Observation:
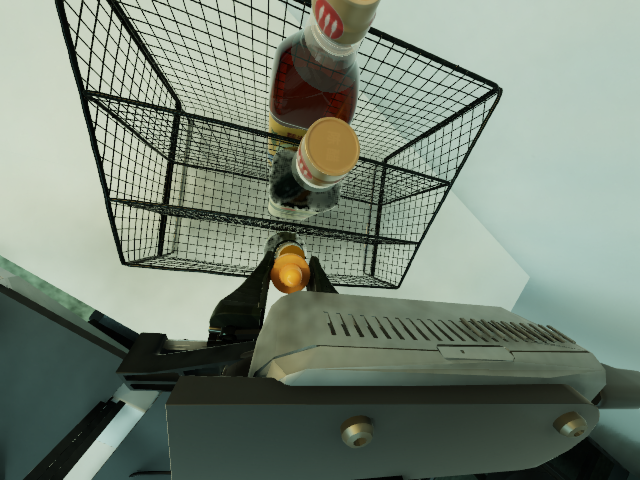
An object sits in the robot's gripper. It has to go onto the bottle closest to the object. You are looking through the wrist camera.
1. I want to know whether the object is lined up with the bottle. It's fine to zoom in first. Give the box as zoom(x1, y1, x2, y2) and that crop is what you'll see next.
zoom(230, 220, 330, 320)
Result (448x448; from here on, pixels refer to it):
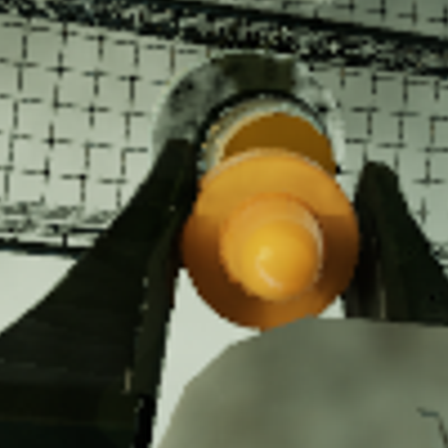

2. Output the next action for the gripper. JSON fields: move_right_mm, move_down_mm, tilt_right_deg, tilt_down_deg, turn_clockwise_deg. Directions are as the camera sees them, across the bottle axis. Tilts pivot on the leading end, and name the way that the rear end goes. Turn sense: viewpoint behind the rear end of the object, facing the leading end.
{"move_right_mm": 5.2, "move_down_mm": -8.5, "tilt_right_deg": 3, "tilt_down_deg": 4, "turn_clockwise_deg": 0}
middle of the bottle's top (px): x=278, y=172
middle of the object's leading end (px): x=267, y=232
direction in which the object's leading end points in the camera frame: [-0.20, 0.05, 0.98]

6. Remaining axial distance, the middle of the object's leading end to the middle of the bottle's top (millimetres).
Hard to tell from nearly end-on: about 12 to 33 mm. A look from the side would help.
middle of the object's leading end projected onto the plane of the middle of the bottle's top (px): x=254, y=212
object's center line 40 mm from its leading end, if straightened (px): x=298, y=279
